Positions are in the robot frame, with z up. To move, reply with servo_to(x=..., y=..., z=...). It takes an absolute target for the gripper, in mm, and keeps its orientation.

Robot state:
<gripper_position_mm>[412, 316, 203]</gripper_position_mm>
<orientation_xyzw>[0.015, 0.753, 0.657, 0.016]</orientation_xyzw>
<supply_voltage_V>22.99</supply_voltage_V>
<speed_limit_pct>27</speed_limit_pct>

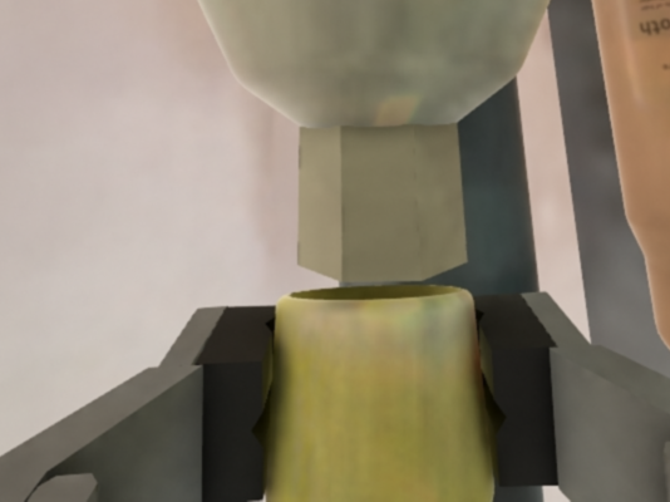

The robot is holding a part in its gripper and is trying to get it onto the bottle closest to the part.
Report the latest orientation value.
[0.015, 0.753, 0.657, 0.016]
